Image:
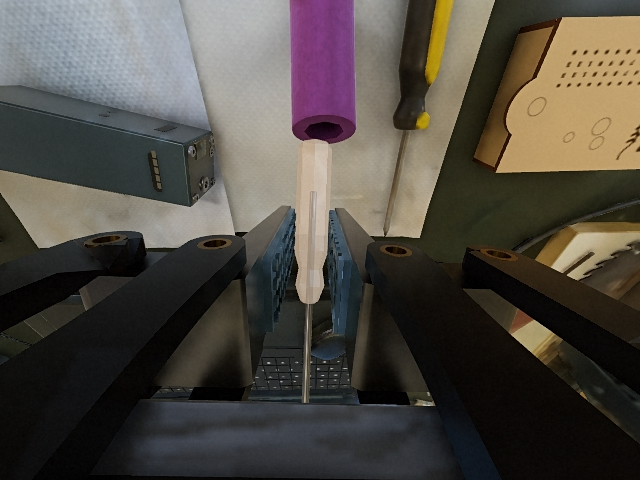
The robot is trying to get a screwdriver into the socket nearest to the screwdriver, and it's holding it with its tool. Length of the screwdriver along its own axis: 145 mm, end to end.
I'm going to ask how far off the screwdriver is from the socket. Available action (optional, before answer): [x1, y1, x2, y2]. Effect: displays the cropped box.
[230, 100, 430, 300]
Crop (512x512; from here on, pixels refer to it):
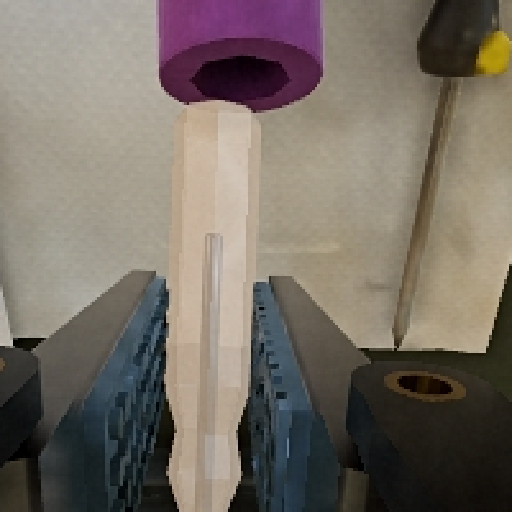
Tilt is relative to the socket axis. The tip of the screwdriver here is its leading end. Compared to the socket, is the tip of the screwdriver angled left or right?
Right.
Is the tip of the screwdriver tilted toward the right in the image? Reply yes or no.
yes
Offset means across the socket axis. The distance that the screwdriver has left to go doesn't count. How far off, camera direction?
2.3 mm too far from the camera.
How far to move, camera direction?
2.3 mm toward the camera.
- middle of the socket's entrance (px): [240, 80]
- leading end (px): [218, 115]
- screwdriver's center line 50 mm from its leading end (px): [207, 386]
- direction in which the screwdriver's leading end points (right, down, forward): [0.04, -1.00, 0.01]
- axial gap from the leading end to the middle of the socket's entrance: 5.2 mm
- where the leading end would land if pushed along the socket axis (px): [217, 86]
